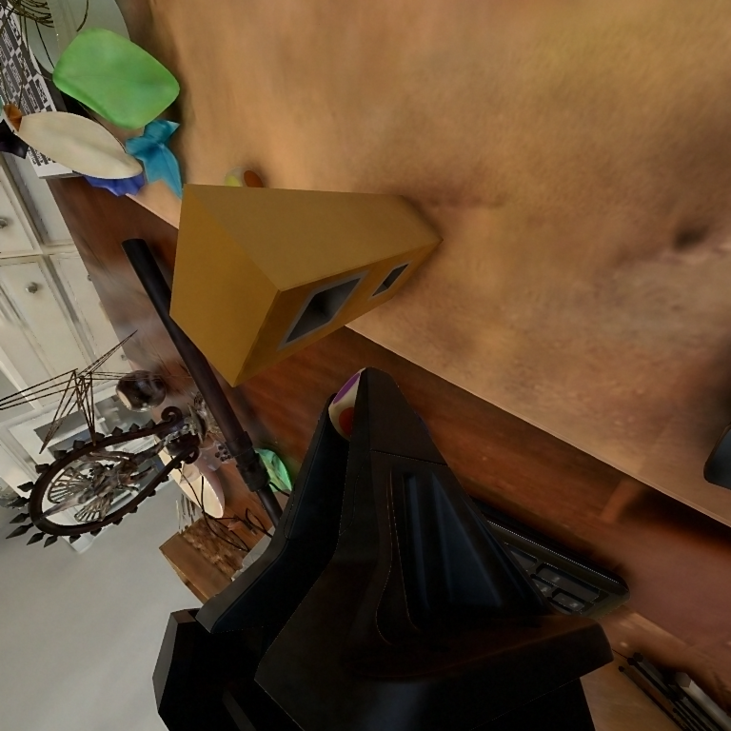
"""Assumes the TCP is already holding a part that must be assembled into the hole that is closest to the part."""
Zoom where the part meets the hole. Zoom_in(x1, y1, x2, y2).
zoom_in(170, 190, 390, 410)
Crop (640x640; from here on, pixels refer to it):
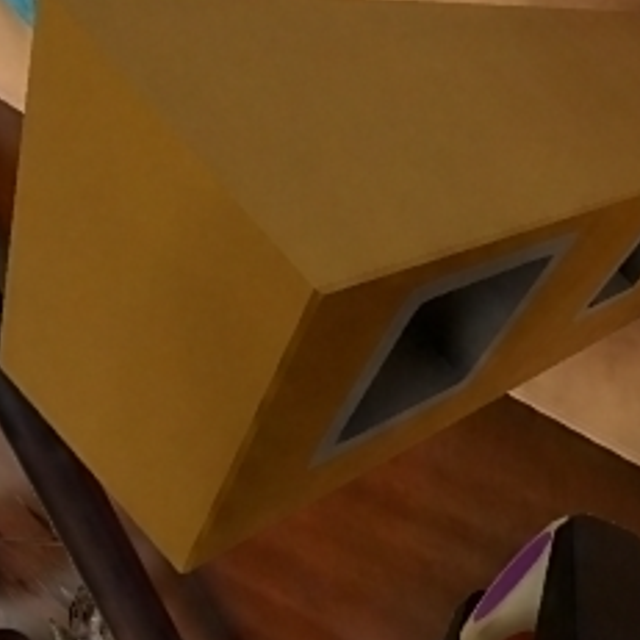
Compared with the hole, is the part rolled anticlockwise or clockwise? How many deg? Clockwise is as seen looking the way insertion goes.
clockwise, 10°
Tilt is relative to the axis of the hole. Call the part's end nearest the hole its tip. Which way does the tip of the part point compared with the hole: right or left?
Left
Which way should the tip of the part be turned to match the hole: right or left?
Right
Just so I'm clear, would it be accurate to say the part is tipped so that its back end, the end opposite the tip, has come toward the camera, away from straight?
No
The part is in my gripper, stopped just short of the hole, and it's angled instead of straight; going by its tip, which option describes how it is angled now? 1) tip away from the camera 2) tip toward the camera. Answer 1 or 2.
2
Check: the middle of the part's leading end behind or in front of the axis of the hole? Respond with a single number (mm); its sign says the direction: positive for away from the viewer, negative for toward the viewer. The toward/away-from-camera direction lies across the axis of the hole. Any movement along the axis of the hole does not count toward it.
4
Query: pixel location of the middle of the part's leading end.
(511, 575)
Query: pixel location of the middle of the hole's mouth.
(445, 349)
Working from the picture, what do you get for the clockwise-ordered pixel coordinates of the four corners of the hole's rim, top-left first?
(419, 302), (557, 251), (463, 381), (330, 448)
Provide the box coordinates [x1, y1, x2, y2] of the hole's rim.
[330, 251, 557, 448]
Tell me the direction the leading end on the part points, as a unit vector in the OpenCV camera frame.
[-0.74, -0.66, -0.14]
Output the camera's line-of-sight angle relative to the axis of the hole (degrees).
74°
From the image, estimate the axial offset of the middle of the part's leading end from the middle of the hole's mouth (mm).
26 mm
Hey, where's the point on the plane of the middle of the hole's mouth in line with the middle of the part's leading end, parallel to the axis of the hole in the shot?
(375, 422)
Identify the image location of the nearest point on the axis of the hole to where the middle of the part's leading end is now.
(587, 506)
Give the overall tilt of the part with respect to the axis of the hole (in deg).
12°
